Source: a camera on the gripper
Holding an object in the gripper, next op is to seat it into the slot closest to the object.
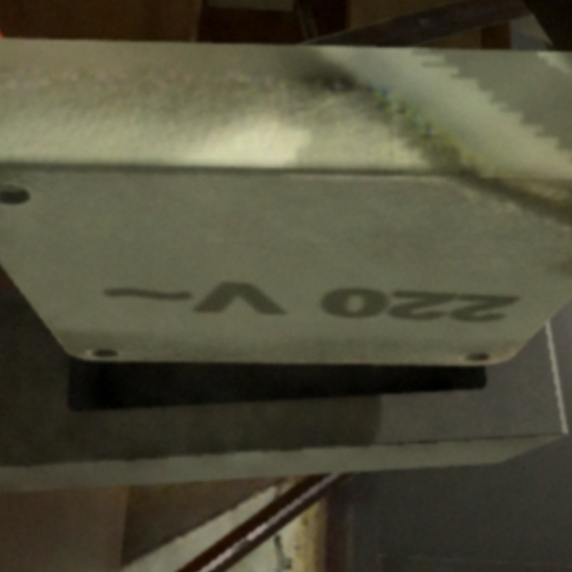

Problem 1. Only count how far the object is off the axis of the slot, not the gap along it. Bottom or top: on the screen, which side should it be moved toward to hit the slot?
bottom
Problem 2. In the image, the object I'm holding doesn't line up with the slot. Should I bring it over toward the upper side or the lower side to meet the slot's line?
lower
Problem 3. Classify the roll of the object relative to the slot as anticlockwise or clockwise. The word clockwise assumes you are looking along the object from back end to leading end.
Clockwise
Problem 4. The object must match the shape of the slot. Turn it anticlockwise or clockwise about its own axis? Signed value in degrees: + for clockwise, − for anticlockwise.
-4
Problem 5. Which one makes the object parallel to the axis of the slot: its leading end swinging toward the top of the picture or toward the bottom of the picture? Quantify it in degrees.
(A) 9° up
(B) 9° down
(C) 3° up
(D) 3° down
C
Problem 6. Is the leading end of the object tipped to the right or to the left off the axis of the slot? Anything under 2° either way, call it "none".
none
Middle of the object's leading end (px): (290, 325)
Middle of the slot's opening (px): (278, 355)
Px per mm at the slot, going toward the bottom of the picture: 4.9
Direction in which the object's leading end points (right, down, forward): [-0.04, 0.41, 0.91]
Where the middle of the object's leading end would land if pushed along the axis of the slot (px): (289, 341)
